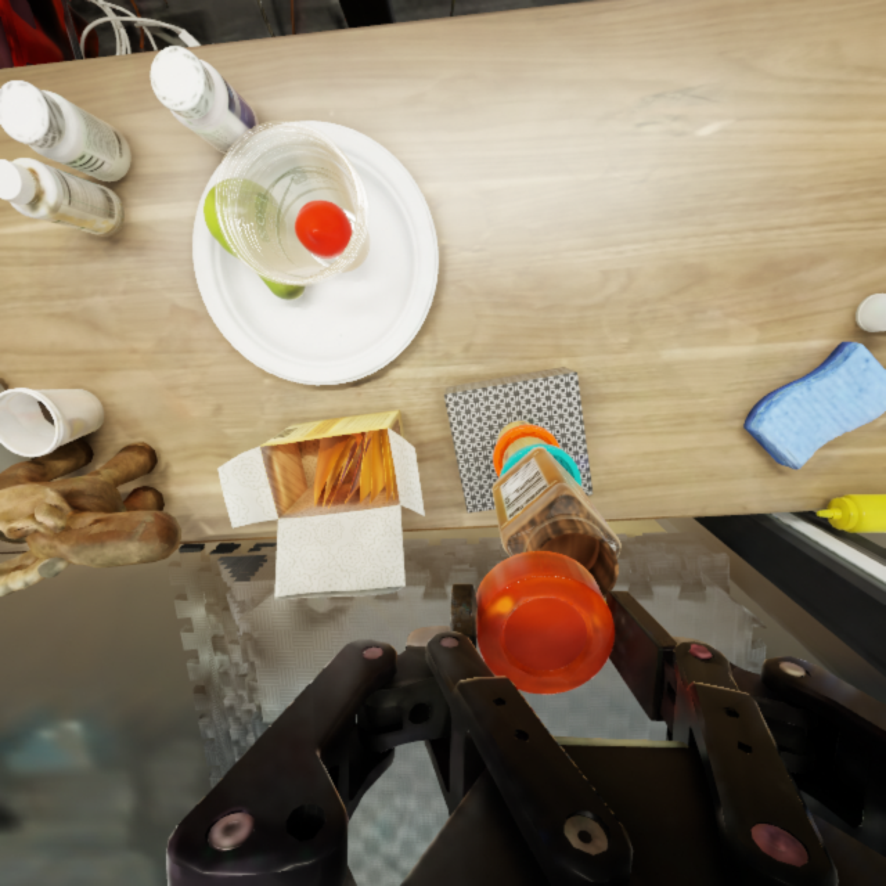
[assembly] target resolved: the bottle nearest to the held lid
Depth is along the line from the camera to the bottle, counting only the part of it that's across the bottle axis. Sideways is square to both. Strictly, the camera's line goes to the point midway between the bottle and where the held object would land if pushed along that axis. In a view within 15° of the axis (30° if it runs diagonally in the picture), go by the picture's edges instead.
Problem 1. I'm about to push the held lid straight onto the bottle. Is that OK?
No. Shift the held lid 17.3 mm right and 10.9 mm to the far side. Then push it straight on.
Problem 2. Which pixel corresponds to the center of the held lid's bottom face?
(537, 609)
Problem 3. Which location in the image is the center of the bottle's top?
(572, 571)
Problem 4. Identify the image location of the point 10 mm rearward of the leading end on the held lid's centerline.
(543, 627)
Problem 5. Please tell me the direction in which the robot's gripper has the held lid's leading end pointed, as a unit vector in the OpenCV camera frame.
[0.02, -0.23, 0.97]
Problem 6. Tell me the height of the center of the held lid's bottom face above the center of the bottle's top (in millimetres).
34.1
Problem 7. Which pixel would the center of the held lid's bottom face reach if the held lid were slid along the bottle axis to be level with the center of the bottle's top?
(525, 561)
